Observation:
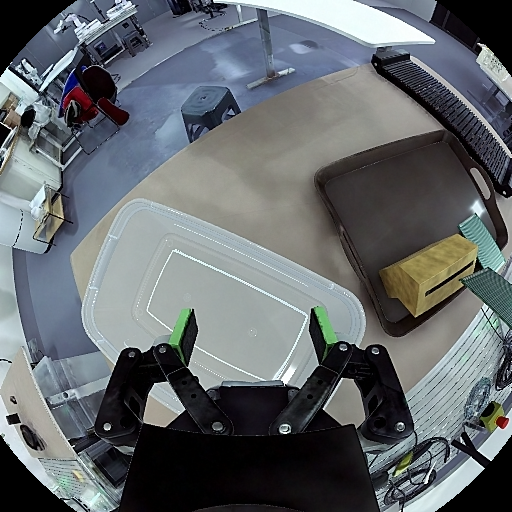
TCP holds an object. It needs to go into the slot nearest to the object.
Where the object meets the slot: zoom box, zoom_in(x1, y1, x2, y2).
zoom_in(390, 200, 500, 310)
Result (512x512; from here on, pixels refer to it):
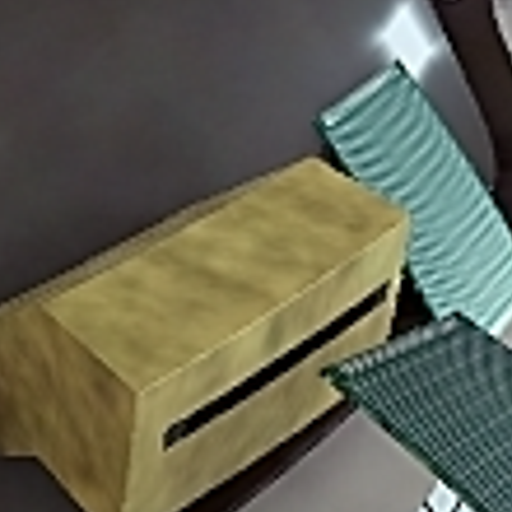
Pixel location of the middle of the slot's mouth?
(289, 360)
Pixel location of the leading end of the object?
(396, 339)
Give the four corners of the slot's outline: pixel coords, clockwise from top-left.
(185, 418), (376, 290), (373, 308), (182, 437)
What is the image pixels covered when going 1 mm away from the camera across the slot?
1.5
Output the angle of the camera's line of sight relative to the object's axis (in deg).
68
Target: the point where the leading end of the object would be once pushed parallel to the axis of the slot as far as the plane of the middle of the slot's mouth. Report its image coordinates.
(339, 297)
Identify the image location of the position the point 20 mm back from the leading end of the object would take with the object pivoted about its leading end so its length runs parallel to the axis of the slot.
(448, 380)
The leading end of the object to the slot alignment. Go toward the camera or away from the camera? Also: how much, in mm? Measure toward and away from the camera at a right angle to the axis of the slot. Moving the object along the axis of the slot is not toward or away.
Unclear from this view: somewhere between 15 mm toward and 2 mm toward. I'd look again from closer, or from another side.
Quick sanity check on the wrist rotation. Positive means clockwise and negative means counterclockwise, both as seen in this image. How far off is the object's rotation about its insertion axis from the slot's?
15°
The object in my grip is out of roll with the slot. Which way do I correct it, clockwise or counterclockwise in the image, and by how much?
Counterclockwise, by 15°.
